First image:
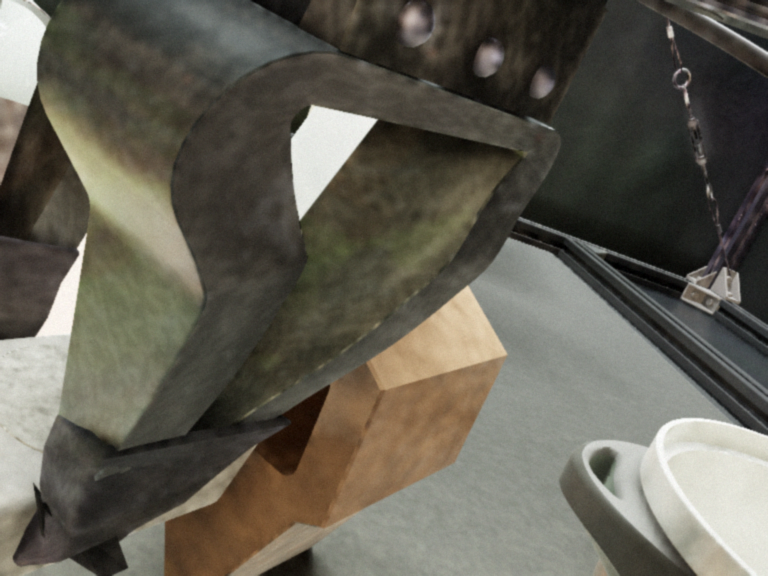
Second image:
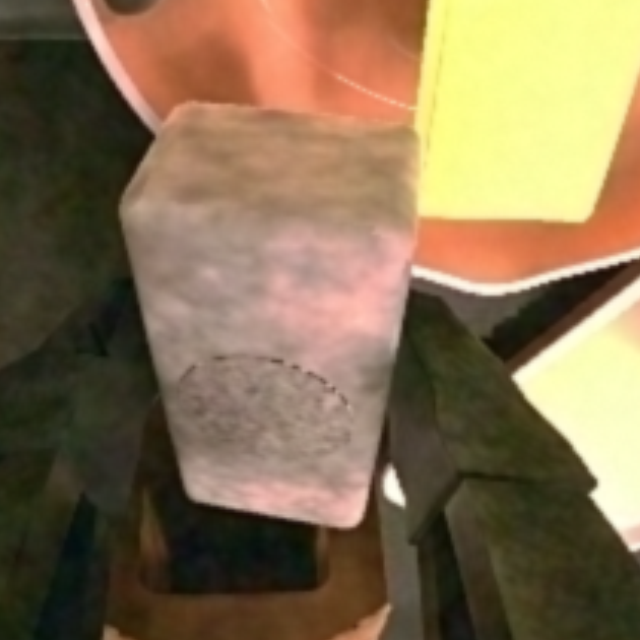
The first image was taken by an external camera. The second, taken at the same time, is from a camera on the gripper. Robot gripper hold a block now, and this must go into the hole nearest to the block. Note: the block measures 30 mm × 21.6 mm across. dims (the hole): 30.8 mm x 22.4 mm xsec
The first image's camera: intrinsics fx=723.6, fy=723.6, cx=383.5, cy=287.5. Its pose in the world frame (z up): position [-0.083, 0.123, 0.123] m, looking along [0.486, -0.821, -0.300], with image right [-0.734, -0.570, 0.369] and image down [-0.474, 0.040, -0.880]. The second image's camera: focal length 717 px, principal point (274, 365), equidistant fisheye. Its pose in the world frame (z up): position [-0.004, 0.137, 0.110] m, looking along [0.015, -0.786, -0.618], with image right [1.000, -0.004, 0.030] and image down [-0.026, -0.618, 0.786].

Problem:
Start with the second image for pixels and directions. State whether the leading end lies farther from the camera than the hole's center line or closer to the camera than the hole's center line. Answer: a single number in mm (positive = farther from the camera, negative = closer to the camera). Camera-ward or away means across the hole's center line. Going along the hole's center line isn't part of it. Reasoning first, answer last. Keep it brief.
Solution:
The second image: leading end at (282, 466), hole at (233, 530)
The first image: leading end at (202, 409), hole at (254, 382)
Let g be the gap along the axis, d the offset away from the second image's camera, and s the offset to the right in the second image
s ≈ 9.0 mm
In the second image it looks 9.6 mm out along the axis: 0.43 g + 0.9 d - 0.08 s = 9.6
In the first image it looks 10.5 mm out along the axis: 0.71 g + 0.44 d + 0.55 s = 10.5
Solving: g = 1.0 mm, d = 11.0 mm
Answer: 11.0
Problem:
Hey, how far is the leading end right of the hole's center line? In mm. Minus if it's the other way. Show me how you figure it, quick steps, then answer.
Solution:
Leading end at (282, 466), hole at (233, 530)
Gap along the axis ≈ 1.0 mm
Pushed straight in, it lands at (282, 469)
Its miss has a component of 53.2 px right
Scale that way ≈ 5.93 px/mm
Offset = 53.2 / 5.93 = 9.0 mm
Answer: 9.0
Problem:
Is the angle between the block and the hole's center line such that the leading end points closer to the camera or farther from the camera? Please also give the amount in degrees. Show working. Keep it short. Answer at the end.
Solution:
Leading end at (282, 466)
50 mm back along its center line: (280, 251)
If it were straight, that would be at (280, 249)
The difference has a component of 2.2 px closer to the camera
At about 5.81 px/mm, that's 2.2 / 5.81 = 0.4 mm
Its rear end leans asin(0.4 / 50) = 0° that way
Answer: 0 deg
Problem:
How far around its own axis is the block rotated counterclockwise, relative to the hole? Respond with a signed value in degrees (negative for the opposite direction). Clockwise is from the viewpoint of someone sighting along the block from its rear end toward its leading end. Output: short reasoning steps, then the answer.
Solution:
Across its leading end, its midline runs from (200, 451) to (366, 480)
Matched to the hole, that would run from (197, 468) to (366, 463)
So it's rolled about 13° clockwise
Answer: -13
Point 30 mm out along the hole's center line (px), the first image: (109, 413)
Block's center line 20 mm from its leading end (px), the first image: (111, 430)
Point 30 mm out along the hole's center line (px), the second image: (219, 432)
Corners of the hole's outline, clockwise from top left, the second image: (145, 473), (322, 468), (331, 590), (137, 594)
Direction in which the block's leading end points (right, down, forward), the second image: [0.01, 0.61, 0.79]
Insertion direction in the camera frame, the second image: [0.01, 0.62, 0.79]
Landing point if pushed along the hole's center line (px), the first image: (206, 408)
